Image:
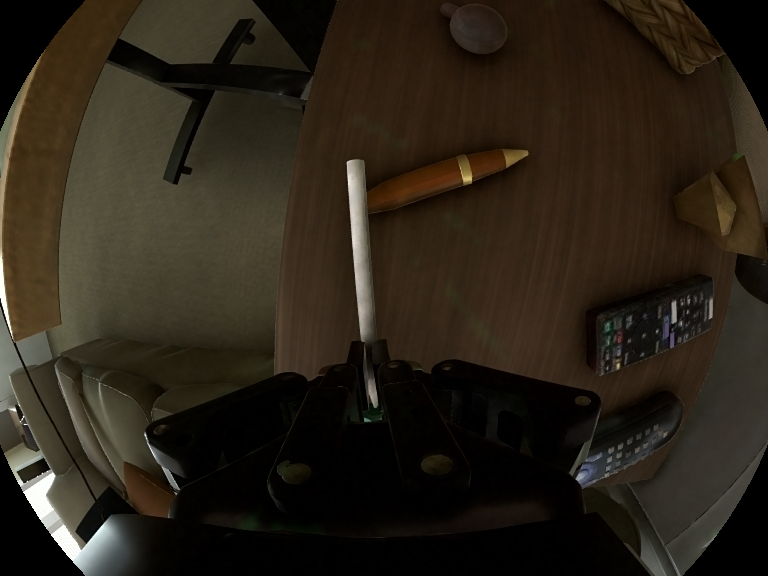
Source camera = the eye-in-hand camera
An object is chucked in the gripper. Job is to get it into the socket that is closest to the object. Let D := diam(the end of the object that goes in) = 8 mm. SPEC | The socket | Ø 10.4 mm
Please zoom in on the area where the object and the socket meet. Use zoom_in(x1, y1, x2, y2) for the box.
zoom_in(320, 350, 420, 450)
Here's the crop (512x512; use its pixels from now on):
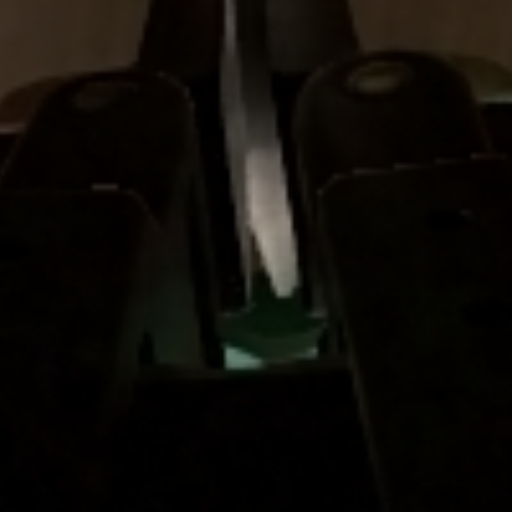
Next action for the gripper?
Shift the object 2 mm to the near side. Then guide it straight in.
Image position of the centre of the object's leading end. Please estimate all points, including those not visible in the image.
(284, 290)
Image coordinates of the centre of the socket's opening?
(282, 309)
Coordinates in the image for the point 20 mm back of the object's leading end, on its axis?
(268, 126)
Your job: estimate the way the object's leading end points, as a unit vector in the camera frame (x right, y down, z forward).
[0.07, 0.99, 0.13]
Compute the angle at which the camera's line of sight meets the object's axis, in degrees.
59 degrees
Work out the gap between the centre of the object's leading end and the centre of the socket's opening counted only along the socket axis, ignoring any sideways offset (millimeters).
1 mm
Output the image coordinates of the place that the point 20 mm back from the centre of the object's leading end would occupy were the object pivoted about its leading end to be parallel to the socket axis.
(269, 128)
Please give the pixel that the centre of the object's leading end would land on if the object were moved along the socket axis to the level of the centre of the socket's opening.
(285, 299)
